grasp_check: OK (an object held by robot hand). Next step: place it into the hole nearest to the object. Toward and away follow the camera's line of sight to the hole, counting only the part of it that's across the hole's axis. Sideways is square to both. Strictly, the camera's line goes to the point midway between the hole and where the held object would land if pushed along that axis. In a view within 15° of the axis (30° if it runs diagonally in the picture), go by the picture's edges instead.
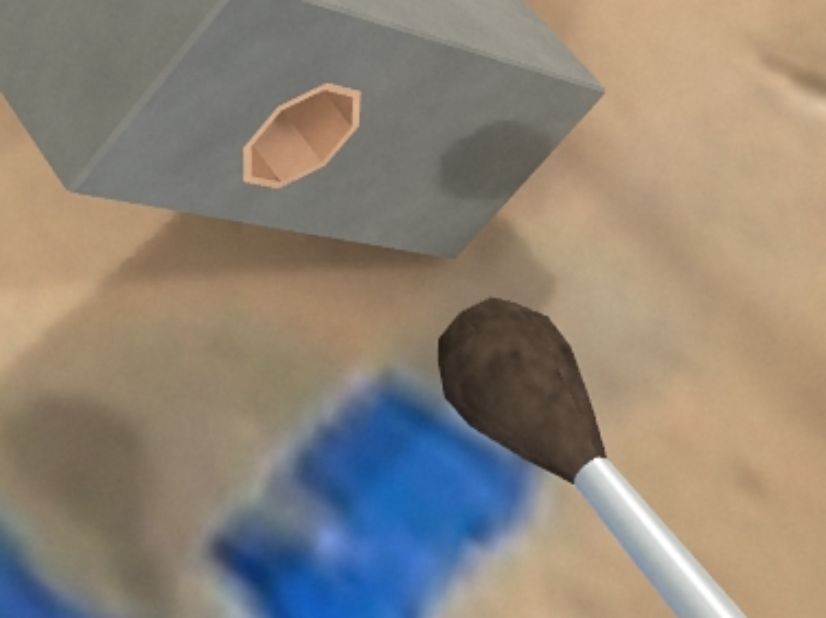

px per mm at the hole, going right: 9.3
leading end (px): (466, 320)
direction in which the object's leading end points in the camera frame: [-0.45, -0.59, 0.67]
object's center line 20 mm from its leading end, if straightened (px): (592, 481)
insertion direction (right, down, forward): [-0.47, -0.64, 0.60]
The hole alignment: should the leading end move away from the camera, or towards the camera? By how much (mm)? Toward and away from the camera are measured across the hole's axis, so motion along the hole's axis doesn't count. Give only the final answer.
away, 4.0 mm
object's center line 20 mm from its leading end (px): (591, 472)
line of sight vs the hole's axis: 60°
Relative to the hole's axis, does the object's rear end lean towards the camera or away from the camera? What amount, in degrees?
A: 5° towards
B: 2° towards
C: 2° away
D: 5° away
A
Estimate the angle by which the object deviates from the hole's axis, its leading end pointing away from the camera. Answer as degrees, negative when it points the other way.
5
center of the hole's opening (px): (302, 136)
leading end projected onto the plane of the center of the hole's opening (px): (302, 112)
